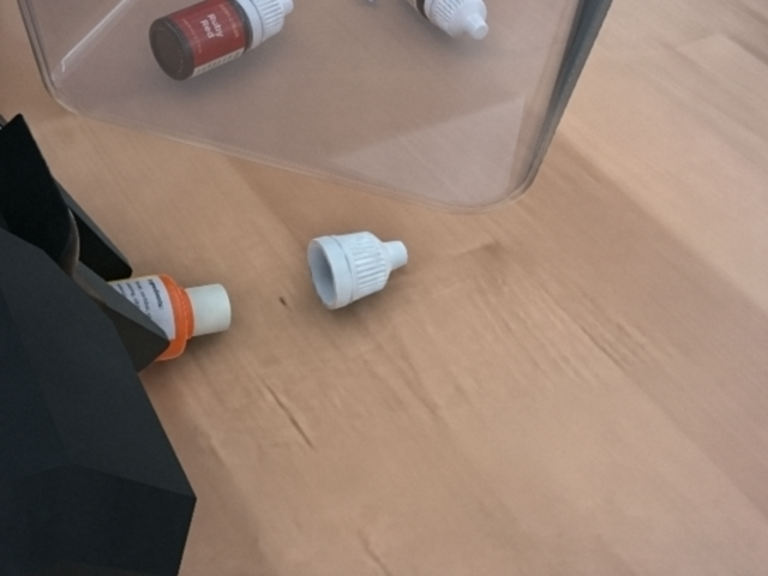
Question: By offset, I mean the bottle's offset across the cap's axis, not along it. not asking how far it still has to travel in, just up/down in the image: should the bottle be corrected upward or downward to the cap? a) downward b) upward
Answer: b
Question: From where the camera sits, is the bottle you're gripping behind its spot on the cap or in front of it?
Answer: Behind
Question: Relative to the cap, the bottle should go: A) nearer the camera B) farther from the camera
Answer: A
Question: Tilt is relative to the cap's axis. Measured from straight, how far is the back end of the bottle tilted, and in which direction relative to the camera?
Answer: 9°, toward the camera
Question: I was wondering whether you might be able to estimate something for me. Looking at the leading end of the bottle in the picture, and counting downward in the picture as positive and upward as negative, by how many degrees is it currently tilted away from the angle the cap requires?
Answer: +6°
